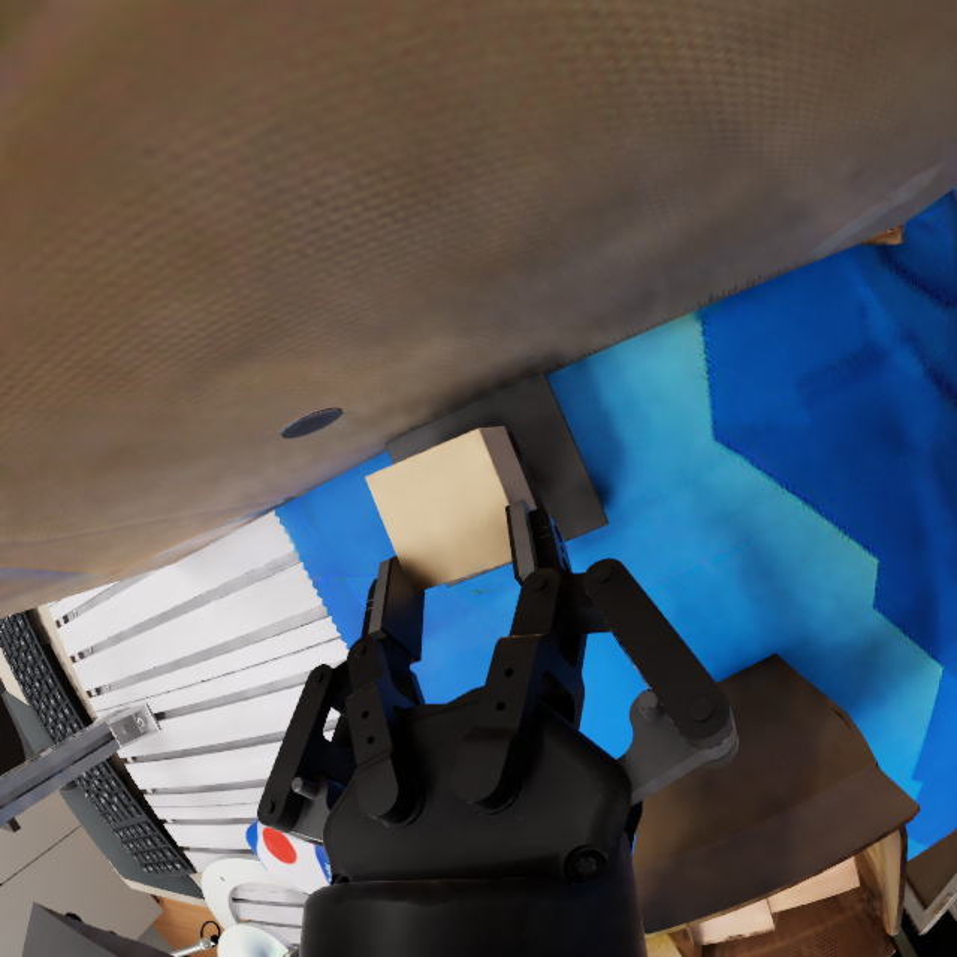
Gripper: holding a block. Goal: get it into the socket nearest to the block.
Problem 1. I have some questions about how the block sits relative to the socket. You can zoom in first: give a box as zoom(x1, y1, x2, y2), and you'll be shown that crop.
zoom(340, 370, 590, 620)
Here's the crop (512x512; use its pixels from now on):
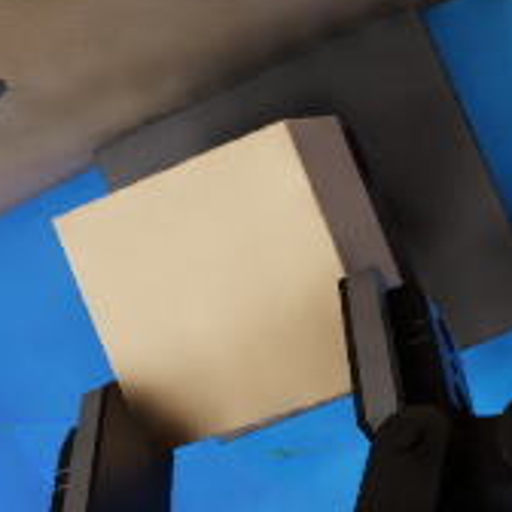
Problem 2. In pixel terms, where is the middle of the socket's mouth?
(298, 261)
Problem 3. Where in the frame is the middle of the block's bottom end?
(277, 256)
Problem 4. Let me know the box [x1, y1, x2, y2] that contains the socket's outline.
[167, 125, 432, 391]
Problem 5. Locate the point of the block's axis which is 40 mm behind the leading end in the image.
(226, 288)
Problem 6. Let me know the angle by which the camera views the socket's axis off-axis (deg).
11°
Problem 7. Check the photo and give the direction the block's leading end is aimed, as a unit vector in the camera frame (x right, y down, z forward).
[0.23, -0.12, 0.97]
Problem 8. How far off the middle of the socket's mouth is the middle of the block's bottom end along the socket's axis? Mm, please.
Hard to tell from nearly end-on: about 12 to 38 mm. A side view would help.
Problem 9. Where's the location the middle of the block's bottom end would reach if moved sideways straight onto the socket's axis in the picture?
(284, 271)
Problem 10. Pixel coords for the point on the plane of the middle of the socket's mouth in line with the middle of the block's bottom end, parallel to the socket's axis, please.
(291, 248)
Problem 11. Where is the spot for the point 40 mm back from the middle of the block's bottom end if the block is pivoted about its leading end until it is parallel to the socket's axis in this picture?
(239, 279)
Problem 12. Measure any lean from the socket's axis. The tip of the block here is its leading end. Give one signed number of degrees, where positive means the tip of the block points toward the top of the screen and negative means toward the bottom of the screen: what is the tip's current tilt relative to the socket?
2
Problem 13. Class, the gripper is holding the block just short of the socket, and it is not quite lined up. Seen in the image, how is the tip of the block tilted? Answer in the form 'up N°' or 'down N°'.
up 2°
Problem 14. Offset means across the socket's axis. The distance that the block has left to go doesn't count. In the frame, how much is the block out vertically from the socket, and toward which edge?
3.3 mm, toward the top edge
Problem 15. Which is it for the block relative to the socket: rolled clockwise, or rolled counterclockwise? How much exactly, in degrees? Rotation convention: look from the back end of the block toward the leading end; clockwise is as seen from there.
clockwise, 2°
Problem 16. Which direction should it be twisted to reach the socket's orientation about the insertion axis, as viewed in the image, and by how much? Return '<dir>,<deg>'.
counterclockwise,2
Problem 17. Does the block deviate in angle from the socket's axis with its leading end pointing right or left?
right
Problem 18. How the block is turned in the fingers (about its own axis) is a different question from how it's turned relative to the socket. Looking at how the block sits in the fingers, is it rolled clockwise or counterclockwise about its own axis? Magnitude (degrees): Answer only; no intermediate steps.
clockwise, 4°
